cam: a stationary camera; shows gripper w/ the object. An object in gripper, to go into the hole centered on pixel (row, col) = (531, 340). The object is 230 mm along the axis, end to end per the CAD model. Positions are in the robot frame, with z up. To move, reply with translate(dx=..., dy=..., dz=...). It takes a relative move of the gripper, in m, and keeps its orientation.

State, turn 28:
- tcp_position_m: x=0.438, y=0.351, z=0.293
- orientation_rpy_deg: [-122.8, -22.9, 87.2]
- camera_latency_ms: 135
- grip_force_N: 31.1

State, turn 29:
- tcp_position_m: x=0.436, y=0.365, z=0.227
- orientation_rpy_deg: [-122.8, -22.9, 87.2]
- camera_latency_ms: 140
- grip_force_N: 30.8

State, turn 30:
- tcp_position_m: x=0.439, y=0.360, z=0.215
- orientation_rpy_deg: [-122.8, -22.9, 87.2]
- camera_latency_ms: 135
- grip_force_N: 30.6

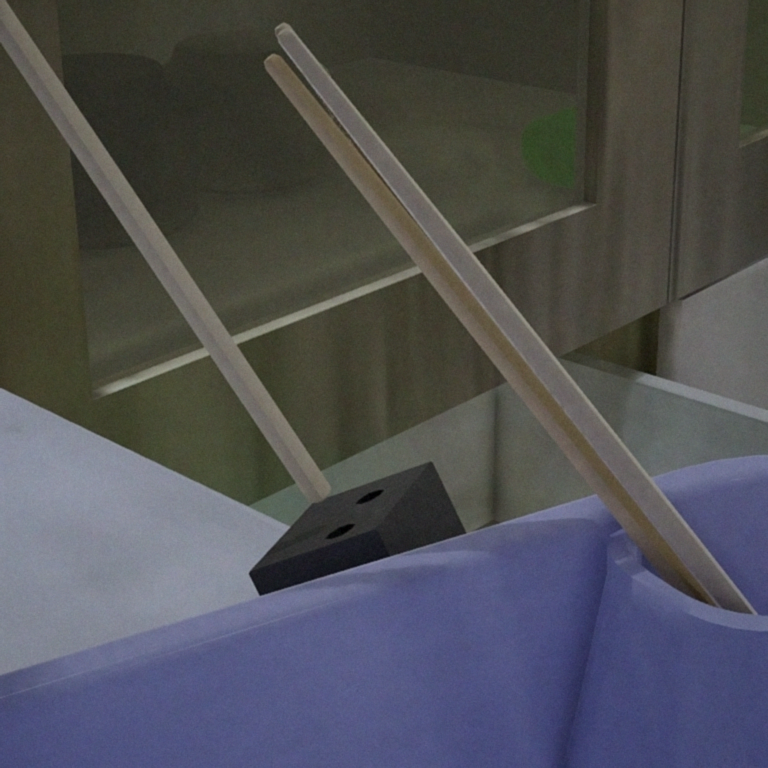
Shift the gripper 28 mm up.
translate(dx=0.000, dy=0.000, dz=0.028)

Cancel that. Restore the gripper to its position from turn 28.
translate(dx=-0.001, dy=-0.009, dz=0.078)
